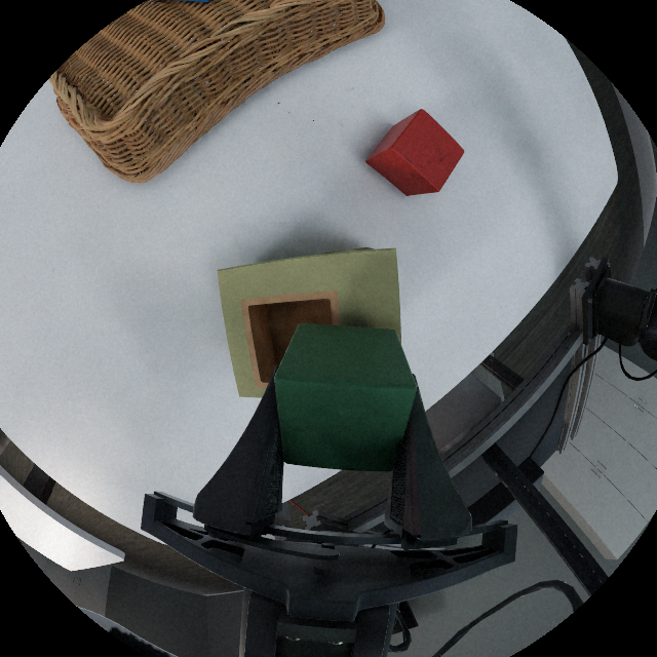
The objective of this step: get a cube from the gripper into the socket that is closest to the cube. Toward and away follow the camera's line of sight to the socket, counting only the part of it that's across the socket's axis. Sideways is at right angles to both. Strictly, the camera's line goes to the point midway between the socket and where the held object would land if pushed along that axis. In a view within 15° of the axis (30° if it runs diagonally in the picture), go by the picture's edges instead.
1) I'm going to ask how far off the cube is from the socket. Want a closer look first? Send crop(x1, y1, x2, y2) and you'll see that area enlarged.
crop(140, 200, 450, 510)
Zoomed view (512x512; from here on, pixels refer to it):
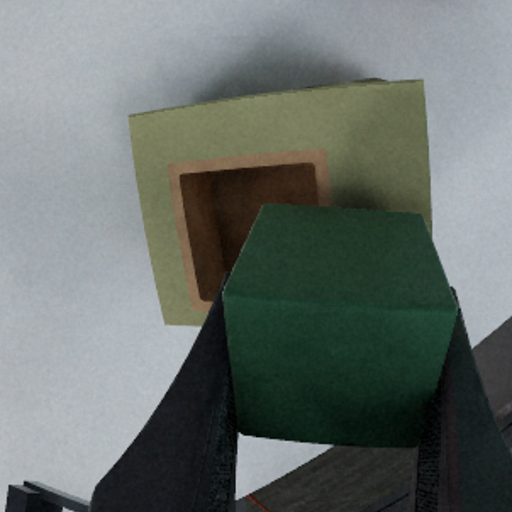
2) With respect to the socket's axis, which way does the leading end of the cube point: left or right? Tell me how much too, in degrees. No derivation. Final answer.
8 degrees left
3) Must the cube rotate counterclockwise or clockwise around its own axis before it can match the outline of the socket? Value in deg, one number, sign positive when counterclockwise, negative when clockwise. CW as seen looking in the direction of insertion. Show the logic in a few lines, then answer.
Across its leading end, its midline runs from x=263, y=270 to x=413, y=280
Matched to the socket, that would run from x=265, y=279 to x=413, y=270
So it's rolled about 9° clockwise
So: 9
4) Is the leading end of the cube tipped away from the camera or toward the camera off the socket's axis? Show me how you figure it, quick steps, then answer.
Leading end at x=338, y=276
30 mm back along its center line: x=334, y=334
If it were straight, that would be at x=327, y=317
The difference has a component of 11.7 px away from the camera
At about 3.31 px/mm, that's 11.7 / 3.31 = 3.5 mm
Its rear end leans asin(3.5 / 30) = 7° that way, so its leading end points toward the camera
So: Toward
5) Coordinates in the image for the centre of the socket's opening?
x=252, y=237
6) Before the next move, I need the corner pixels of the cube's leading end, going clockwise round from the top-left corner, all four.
x=262, y=201, x=424, y=212, x=402, y=337, x=265, y=327
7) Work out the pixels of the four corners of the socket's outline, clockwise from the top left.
x=178, y=174, x=315, y=161, x=328, y=300, x=199, y=301
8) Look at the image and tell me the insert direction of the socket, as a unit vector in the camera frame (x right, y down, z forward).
[0.16, -0.23, 0.96]
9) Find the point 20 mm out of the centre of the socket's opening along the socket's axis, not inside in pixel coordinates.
x=233, y=255
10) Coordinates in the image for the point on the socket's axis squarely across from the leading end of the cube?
x=242, y=246
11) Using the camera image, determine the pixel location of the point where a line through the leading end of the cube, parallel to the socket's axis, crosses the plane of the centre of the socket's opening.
x=341, y=264
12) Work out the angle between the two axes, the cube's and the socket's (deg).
11
